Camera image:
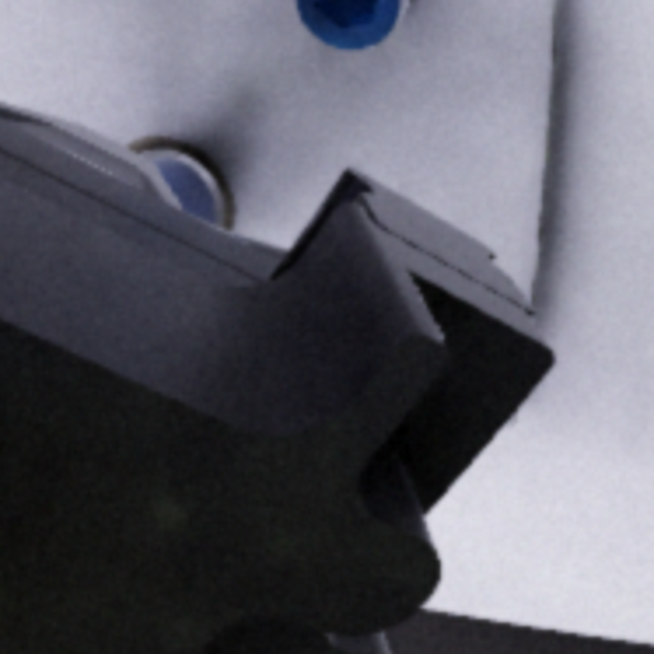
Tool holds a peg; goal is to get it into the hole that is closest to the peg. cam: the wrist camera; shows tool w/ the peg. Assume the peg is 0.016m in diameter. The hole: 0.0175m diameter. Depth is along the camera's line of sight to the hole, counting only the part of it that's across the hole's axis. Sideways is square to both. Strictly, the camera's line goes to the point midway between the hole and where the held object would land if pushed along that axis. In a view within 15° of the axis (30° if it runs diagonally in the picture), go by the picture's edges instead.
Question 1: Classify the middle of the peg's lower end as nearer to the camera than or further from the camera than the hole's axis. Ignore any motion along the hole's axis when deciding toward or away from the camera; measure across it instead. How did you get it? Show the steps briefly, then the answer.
Leading end at (165, 212), hole at (168, 203)
Gap along the axis ≈ 6.4 mm
Pushed straight in, it lands at (181, 195)
Its miss has a component of 14.8 px nearer to the camera
Scale that way ≈ 5.58 px/mm
Offset = 14.8 / 5.58 = 2.7 mm
Answer: Nearer
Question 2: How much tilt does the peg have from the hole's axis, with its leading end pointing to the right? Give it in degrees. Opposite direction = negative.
14
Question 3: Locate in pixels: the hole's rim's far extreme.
(136, 239)
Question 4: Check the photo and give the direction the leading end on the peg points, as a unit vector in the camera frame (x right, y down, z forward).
[0.48, -0.11, 0.87]
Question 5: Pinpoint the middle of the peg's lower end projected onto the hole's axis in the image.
(153, 220)
